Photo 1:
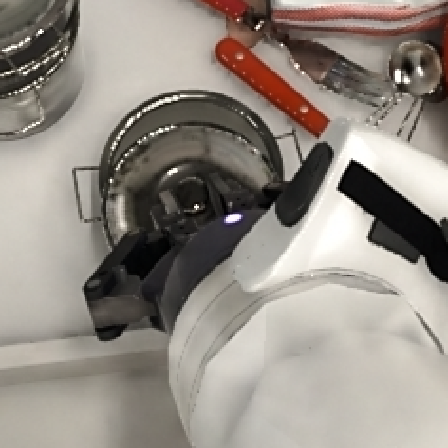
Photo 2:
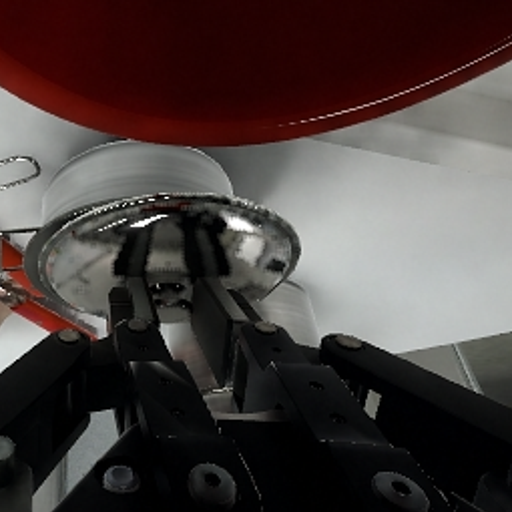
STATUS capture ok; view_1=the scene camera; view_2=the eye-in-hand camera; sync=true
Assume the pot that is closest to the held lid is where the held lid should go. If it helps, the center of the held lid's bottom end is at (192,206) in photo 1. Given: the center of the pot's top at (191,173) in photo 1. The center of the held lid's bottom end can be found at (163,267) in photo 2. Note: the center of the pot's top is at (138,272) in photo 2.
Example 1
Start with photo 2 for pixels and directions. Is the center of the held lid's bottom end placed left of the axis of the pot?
no
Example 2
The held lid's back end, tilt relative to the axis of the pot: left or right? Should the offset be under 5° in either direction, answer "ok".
ok
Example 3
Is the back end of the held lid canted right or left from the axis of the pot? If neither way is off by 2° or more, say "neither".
neither
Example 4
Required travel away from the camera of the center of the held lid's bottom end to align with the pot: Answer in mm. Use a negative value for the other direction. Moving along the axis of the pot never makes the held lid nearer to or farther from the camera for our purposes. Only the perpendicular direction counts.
19.2
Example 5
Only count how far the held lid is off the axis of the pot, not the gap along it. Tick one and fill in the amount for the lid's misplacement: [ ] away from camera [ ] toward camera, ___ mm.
Toward camera, 19.2 mm
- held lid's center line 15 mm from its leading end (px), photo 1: (191,196)
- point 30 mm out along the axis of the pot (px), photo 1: (191,152)
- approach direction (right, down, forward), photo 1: [-0.07, 0.43, 0.90]
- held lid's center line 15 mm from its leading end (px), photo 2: (167,304)
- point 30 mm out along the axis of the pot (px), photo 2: (143,339)
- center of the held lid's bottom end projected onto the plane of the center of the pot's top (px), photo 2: (161,247)
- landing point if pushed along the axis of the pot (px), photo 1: (192,211)
